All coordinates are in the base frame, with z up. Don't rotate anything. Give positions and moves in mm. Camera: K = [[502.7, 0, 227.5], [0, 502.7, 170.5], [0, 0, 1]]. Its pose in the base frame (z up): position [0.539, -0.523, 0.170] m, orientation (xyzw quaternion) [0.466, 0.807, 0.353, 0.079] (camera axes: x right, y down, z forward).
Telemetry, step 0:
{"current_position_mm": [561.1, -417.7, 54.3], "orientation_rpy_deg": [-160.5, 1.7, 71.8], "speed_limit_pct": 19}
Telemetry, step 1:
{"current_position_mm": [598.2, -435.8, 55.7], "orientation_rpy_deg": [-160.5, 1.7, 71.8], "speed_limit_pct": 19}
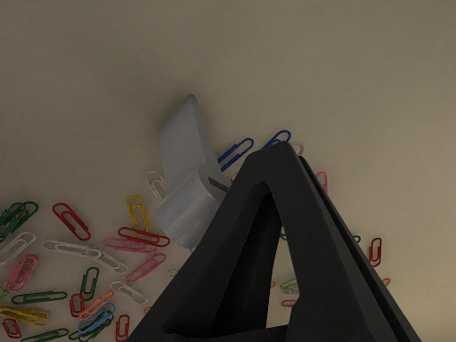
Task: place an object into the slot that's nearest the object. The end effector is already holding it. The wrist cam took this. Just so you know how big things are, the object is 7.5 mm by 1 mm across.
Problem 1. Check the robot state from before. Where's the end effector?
[598.2, -435.8, 55.7]
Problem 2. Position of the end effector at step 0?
[561.1, -417.7, 54.3]
